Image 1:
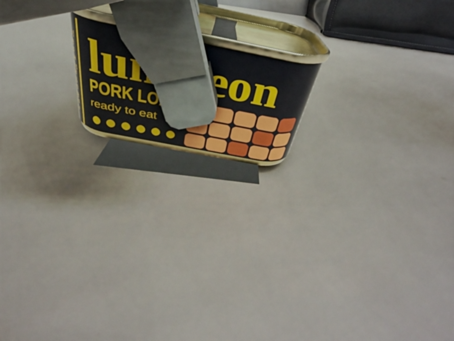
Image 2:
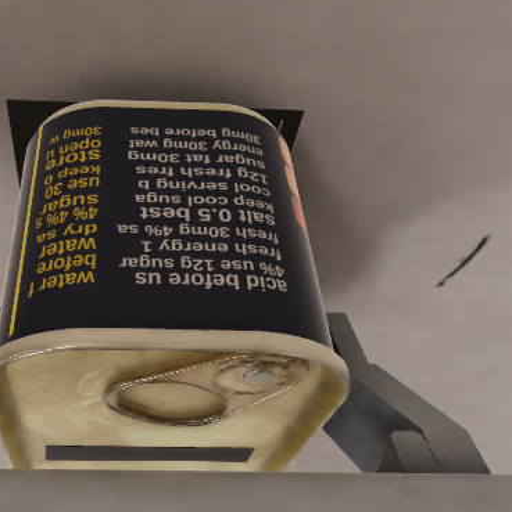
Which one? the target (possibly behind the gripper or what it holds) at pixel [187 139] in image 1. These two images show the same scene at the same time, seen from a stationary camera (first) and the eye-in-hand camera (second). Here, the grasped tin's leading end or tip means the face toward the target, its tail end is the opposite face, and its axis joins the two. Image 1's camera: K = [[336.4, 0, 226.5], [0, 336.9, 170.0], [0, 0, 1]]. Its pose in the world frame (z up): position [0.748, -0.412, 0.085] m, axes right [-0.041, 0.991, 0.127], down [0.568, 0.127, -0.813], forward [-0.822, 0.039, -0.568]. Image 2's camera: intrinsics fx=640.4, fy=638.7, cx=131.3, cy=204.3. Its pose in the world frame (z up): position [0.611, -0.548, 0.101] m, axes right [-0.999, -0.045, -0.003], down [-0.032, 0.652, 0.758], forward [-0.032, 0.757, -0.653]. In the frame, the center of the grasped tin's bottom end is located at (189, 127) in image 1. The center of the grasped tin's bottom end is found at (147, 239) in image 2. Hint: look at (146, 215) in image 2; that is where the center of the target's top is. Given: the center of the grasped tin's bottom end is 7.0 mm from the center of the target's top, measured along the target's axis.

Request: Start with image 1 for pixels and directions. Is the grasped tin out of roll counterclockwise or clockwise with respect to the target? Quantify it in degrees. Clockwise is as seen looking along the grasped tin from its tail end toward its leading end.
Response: 0 deg

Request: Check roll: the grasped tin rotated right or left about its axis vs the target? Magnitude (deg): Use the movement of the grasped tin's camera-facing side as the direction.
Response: 0 deg

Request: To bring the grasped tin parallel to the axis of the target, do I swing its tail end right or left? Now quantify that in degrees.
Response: Left, 4 deg

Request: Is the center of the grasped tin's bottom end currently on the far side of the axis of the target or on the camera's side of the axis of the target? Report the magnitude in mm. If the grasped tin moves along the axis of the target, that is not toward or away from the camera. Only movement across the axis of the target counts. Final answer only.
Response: Far side, 0.3 mm

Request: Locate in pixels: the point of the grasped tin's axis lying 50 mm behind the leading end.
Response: (205, 17)

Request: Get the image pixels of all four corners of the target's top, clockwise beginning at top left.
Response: (132, 104), (256, 121), (260, 186), (92, 164)

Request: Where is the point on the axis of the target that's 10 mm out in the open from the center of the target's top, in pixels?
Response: (188, 121)

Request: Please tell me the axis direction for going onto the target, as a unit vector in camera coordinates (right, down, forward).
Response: [-0.13, 0.81, 0.57]

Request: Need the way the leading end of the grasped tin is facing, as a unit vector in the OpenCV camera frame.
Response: [-0.19, 0.81, 0.56]

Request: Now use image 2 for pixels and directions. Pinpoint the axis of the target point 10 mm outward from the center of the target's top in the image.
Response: (146, 248)

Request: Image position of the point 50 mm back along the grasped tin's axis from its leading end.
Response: (150, 455)

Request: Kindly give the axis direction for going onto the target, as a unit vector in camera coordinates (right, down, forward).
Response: [0.00, -0.76, 0.65]

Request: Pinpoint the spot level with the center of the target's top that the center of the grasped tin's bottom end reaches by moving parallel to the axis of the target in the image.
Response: (147, 217)

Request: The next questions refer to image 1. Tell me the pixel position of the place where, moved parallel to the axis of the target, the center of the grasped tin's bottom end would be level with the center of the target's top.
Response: (188, 139)
